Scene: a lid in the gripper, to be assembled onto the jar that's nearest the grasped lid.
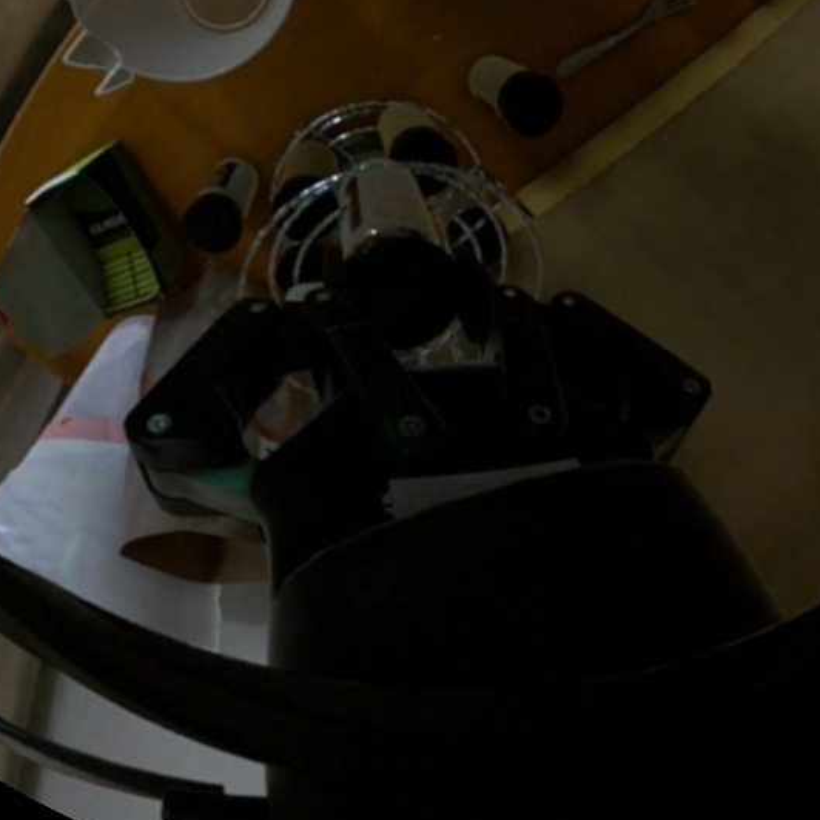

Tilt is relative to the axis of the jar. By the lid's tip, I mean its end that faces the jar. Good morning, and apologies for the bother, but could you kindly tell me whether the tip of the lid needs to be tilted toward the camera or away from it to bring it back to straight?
Toward

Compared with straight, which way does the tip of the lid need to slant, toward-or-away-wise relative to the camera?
Toward the camera

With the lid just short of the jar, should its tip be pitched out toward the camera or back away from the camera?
Out toward the camera

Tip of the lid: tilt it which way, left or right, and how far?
3° to the right
